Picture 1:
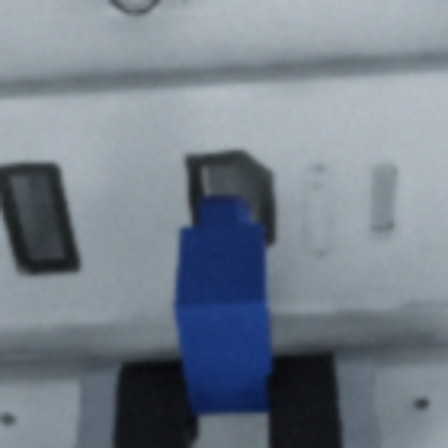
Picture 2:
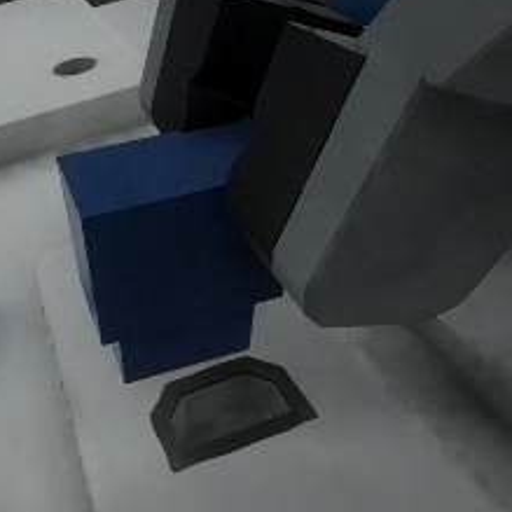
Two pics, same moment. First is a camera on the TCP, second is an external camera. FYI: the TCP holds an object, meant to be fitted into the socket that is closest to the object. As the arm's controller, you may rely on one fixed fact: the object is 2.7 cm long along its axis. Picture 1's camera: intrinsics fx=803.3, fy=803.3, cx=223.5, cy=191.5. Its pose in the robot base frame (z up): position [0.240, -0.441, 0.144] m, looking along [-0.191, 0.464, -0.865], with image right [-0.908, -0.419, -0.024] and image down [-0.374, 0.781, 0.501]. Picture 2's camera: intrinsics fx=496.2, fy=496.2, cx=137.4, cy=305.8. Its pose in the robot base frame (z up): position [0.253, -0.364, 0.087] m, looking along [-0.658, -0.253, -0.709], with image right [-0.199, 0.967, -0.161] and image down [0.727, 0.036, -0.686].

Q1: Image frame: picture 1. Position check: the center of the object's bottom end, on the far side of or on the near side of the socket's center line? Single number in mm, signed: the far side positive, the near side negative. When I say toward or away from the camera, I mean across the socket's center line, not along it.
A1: -6.1

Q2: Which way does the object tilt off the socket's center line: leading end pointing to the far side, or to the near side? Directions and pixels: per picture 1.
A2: near side

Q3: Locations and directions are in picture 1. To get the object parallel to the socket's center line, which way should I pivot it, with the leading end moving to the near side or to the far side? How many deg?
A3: far side, 5.5 degrees
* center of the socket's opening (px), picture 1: [232, 209]
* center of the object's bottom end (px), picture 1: [228, 237]
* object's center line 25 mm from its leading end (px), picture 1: [226, 352]
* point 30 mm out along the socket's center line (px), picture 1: [229, 311]
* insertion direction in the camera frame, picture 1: [0.02, -0.50, 0.87]
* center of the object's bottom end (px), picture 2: [178, 344]
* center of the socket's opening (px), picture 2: [225, 405]
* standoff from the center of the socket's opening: 18.6 mm
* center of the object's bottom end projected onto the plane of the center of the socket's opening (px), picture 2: [190, 418]
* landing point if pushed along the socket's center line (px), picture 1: [230, 180]

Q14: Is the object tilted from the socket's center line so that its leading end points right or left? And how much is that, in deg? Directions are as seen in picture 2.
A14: left, 5.2 degrees

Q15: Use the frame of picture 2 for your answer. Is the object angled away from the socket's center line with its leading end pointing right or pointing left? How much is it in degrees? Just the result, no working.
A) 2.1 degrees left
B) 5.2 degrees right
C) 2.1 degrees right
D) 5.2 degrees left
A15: D

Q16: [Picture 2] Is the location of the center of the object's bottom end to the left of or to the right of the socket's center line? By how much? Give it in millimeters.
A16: left, 5.9 mm

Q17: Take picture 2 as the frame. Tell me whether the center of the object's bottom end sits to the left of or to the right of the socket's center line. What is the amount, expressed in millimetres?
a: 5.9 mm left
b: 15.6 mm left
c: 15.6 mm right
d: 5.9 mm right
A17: a

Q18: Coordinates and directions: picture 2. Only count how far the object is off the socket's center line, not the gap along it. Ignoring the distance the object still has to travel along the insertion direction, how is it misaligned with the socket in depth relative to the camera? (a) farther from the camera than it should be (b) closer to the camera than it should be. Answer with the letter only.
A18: b

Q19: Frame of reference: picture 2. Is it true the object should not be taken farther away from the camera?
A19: No
